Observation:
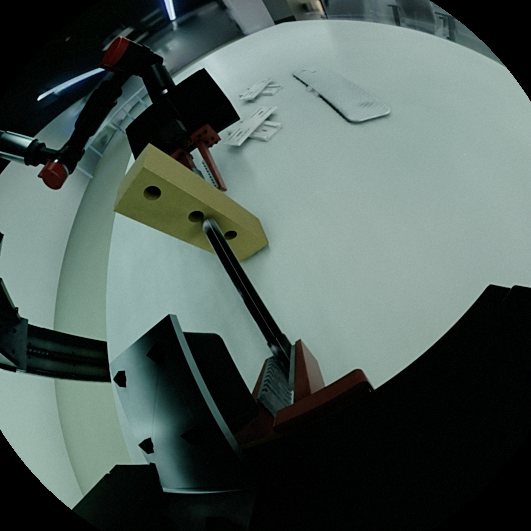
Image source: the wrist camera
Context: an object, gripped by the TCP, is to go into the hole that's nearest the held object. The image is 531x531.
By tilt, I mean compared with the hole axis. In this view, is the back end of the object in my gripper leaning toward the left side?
No

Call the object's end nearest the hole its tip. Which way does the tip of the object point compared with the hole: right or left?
Left

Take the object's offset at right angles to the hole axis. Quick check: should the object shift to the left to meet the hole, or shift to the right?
It should shift to the left.

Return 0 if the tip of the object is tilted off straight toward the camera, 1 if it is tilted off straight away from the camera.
0

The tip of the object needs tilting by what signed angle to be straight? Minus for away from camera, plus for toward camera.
-4°

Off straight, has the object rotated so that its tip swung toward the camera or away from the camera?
Toward the camera

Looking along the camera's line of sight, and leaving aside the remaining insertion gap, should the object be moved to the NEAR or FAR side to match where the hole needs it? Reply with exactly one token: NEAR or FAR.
NEAR
